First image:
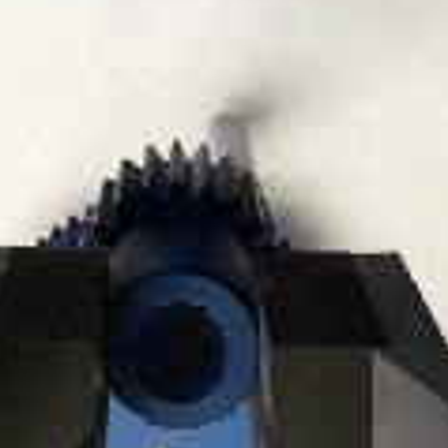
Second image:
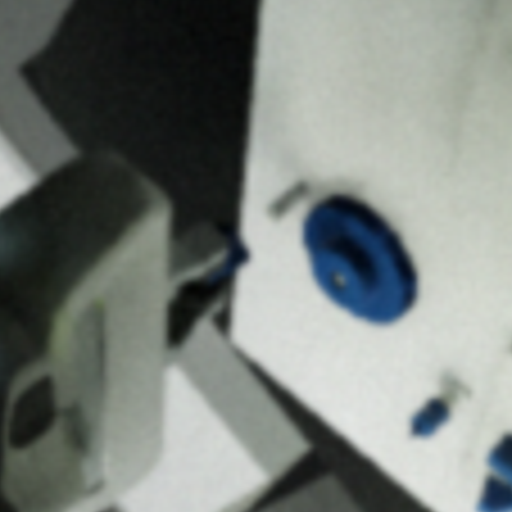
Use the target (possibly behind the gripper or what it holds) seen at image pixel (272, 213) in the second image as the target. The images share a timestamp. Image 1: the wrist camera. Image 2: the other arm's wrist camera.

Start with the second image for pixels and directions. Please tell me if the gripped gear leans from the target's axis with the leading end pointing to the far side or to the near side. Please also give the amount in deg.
0°
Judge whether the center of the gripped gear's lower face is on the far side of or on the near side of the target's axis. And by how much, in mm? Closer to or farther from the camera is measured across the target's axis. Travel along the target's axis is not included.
9.7 mm to the far side
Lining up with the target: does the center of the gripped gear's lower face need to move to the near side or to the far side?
Near side
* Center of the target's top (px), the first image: (236, 196)
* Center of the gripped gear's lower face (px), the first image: (180, 232)
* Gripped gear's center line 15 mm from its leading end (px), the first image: (180, 312)
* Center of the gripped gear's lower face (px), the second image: (232, 242)
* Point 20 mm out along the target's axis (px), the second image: (241, 237)
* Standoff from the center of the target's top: 19.8 mm
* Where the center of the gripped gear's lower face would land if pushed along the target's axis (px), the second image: (262, 219)
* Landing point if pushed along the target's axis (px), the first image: (178, 159)
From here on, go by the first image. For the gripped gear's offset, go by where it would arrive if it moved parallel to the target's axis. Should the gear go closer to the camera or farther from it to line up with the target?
Farther
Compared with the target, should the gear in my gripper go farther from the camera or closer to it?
It should go farther from the camera.
